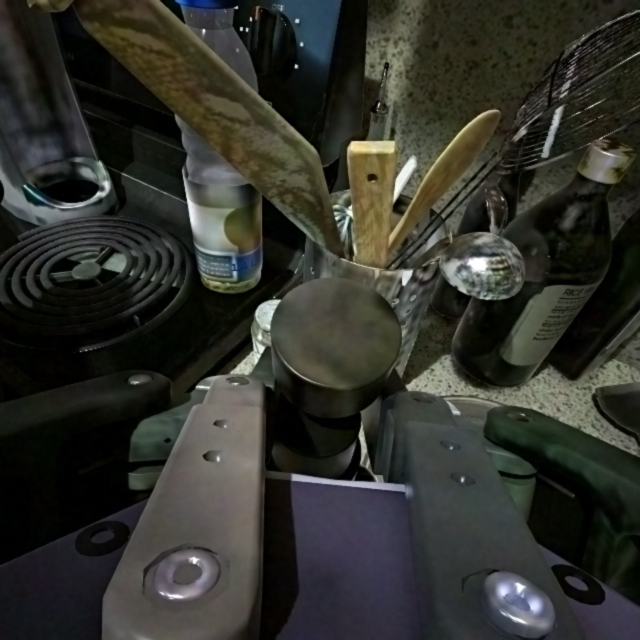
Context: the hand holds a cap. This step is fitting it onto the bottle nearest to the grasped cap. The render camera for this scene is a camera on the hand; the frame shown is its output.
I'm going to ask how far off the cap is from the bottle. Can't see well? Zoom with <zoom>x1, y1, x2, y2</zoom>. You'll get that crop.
<zoom>220, 280, 500, 560</zoom>
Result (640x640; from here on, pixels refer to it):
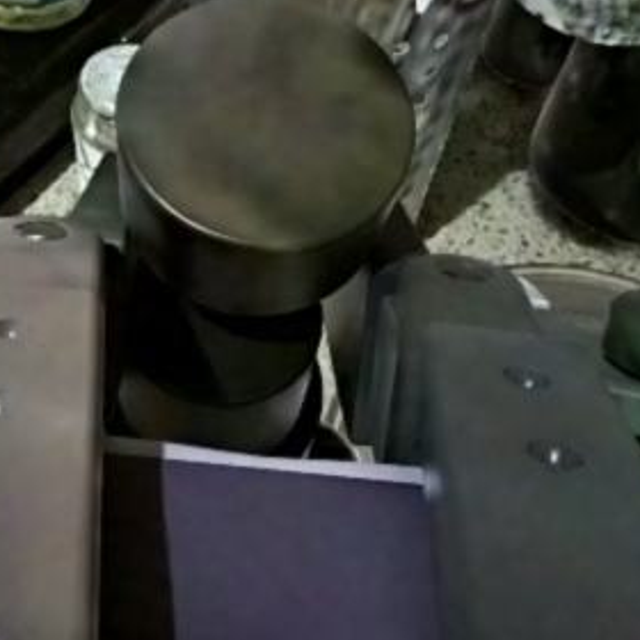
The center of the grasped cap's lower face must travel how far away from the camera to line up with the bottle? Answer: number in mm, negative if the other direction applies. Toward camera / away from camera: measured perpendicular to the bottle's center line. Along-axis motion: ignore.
-8.4
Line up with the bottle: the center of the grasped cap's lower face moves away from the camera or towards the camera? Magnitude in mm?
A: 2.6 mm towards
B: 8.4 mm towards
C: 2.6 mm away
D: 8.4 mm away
B
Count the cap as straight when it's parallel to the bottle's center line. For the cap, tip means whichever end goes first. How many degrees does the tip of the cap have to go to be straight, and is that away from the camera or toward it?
11°, toward the camera
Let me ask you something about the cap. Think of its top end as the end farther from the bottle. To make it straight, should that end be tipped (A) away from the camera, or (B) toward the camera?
A
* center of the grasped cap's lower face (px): [250, 196]
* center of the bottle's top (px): [221, 307]
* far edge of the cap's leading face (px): [266, 90]
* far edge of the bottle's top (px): [234, 223]
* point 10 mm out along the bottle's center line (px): [228, 258]
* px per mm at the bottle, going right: 8.4
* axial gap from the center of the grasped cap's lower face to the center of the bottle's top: 11.1 mm
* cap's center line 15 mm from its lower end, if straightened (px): [265, 107]
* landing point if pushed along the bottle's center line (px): [242, 251]
